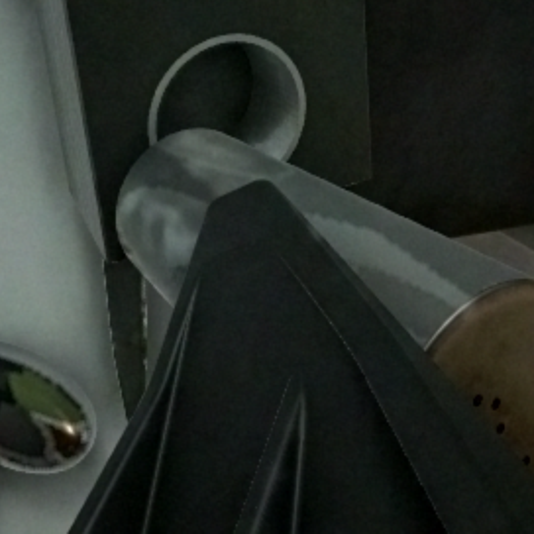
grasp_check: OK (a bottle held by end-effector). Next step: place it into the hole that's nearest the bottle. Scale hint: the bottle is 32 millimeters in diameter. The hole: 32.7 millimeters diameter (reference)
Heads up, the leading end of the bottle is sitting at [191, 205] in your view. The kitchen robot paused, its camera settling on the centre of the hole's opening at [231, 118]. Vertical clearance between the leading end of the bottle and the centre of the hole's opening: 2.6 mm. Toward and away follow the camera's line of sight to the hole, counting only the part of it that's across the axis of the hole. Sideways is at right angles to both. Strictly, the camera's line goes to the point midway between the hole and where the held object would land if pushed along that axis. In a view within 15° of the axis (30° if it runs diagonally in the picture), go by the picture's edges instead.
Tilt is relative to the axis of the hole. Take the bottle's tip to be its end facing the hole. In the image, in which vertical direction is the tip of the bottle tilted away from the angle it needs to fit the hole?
Down
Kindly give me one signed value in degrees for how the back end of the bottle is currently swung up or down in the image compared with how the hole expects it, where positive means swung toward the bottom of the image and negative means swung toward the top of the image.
-6°
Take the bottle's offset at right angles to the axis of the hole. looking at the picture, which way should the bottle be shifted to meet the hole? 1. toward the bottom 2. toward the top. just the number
2
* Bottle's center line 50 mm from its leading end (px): [336, 310]
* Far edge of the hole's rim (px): [277, 163]
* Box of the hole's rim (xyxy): [156, 41, 299, 191]
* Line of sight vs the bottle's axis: 31°
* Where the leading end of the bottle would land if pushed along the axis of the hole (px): [187, 200]
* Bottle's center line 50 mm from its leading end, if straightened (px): [317, 346]
